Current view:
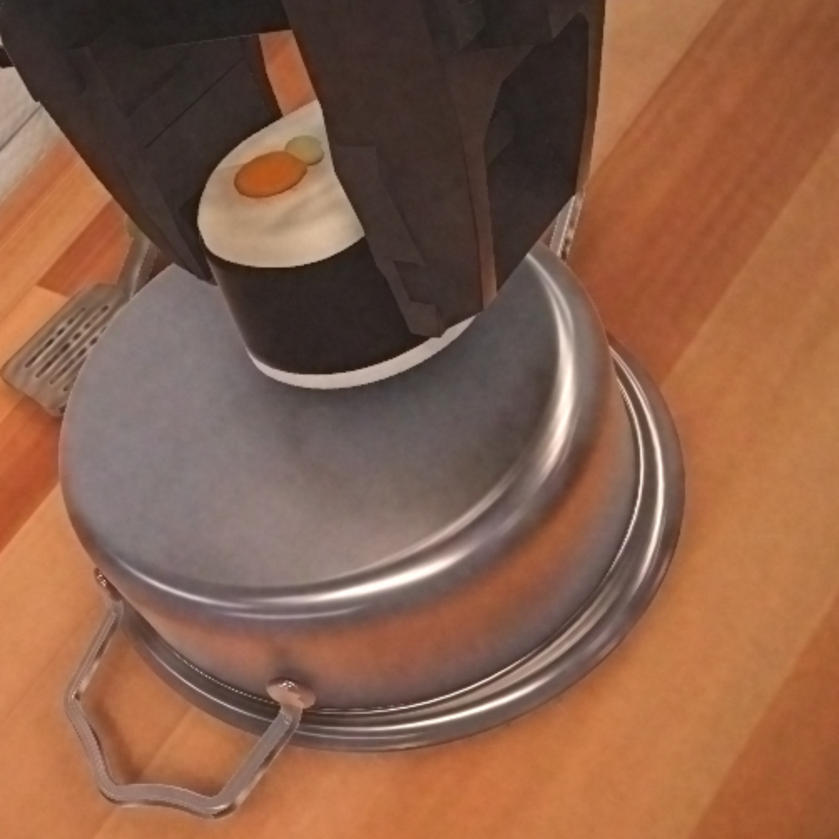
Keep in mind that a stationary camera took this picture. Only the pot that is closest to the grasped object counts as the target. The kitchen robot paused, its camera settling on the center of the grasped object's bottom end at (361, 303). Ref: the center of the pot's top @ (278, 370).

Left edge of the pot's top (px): (59, 470)
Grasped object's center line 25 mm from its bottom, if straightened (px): (304, 181)
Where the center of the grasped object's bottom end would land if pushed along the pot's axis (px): (378, 339)
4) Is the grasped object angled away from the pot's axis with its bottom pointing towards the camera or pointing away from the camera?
Towards
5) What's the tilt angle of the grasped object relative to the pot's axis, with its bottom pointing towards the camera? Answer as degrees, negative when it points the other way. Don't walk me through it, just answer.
9
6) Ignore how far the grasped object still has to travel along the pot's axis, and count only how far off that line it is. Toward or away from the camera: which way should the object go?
Away from the camera
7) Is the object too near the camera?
Yes
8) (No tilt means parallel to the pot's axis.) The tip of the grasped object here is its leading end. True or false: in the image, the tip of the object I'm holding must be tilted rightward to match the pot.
True
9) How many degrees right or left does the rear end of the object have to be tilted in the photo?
5° left.
